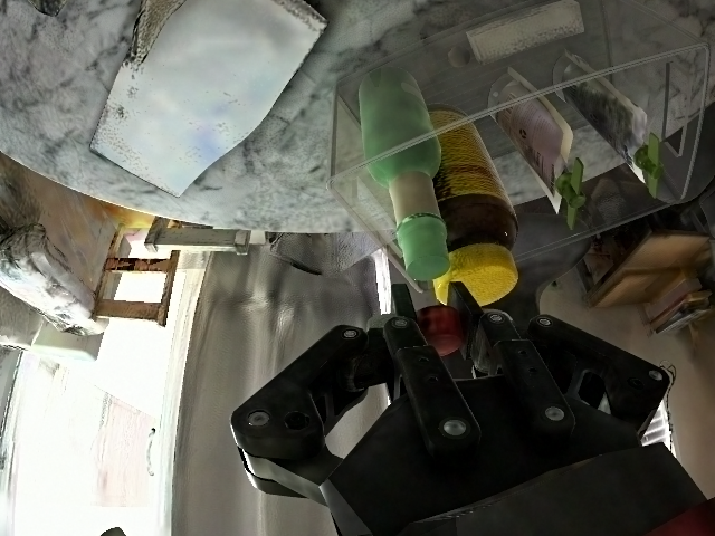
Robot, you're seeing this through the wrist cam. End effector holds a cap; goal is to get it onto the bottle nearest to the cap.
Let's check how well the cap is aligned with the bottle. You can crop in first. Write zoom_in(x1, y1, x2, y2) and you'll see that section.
zoom_in(360, 210, 520, 370)
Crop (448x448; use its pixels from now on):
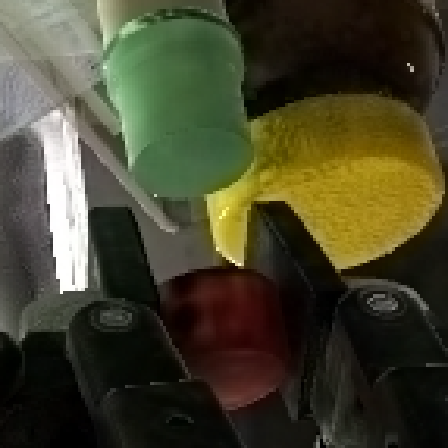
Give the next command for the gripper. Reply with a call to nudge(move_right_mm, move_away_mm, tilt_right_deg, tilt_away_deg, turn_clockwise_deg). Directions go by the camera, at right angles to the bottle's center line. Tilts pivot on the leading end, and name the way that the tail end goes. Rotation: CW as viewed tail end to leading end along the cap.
nudge(2.3, -0.3, -1, 5, 0)
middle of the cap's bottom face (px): (204, 308)
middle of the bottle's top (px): (193, 165)
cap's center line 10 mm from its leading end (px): (214, 363)
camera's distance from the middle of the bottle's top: 17.1 cm
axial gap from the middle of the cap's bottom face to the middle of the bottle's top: 27 mm
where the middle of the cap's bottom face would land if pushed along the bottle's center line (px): (180, 168)
